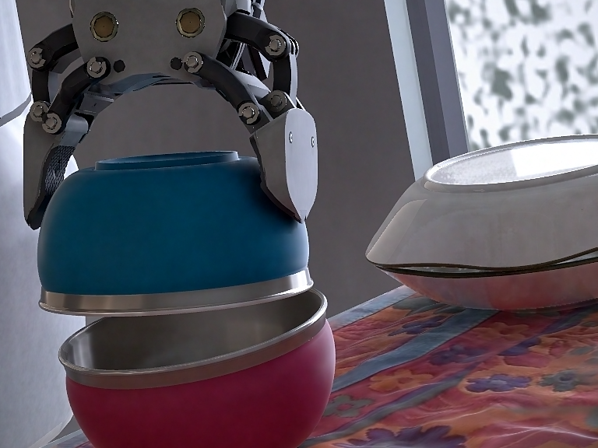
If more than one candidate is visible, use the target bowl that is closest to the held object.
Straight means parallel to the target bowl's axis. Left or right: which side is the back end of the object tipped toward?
Right

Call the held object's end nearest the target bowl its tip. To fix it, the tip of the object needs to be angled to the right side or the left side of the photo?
It needs to be angled to the right side.

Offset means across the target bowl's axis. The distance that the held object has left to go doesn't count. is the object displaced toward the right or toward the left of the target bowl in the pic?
toward the left

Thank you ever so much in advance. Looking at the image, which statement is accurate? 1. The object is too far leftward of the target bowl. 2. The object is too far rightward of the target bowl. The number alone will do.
1

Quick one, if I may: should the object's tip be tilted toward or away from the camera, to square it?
Away

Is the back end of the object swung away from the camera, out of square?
Yes

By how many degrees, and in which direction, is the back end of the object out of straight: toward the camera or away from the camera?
7°, away from the camera
